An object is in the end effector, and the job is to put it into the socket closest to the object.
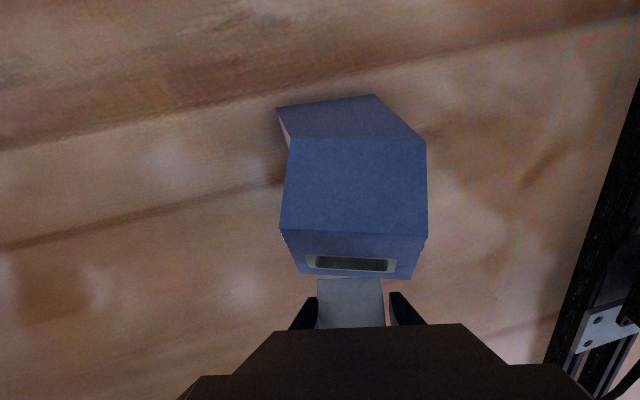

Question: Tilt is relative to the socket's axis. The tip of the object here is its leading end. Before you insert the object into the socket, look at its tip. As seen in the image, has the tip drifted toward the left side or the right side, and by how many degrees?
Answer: The left side, 7 degrees
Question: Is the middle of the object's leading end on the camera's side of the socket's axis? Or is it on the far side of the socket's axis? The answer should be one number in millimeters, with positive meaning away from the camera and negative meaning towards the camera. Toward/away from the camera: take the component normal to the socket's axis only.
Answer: -5.1
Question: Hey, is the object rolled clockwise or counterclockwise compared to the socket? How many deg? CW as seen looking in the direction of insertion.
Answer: 0°
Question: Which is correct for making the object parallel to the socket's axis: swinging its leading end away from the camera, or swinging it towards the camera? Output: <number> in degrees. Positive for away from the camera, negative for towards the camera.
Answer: 1
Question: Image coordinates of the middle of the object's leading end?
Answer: [348, 279]
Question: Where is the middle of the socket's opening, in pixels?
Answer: [350, 263]
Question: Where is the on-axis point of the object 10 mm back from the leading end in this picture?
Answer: [350, 305]
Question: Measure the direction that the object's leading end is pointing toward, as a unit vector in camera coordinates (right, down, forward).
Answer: [-0.03, -0.91, 0.41]
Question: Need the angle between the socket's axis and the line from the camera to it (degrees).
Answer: 73
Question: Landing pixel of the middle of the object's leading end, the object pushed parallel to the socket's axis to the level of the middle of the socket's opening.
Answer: [350, 260]
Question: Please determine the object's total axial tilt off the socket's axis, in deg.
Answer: 7
